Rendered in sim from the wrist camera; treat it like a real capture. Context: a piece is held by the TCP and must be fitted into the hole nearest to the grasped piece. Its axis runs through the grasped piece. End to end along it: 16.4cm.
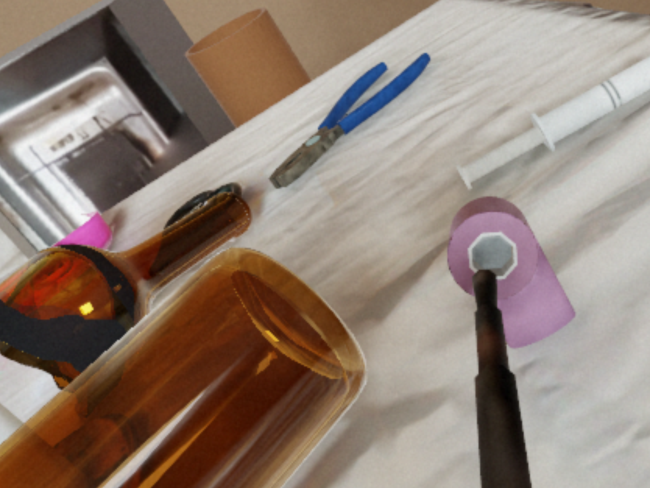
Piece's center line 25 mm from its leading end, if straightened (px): (486, 305)
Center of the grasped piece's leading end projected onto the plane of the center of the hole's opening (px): (482, 257)
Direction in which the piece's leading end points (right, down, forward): [-0.02, -0.31, 0.95]
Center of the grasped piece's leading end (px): (484, 278)
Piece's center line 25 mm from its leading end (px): (489, 327)
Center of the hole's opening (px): (492, 256)
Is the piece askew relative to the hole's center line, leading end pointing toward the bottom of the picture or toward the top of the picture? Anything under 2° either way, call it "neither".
Up
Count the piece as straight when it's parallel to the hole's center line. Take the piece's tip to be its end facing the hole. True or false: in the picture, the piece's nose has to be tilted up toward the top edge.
False
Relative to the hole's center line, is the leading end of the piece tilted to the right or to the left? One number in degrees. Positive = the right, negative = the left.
-1
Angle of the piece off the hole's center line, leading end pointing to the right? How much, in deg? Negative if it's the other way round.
-1
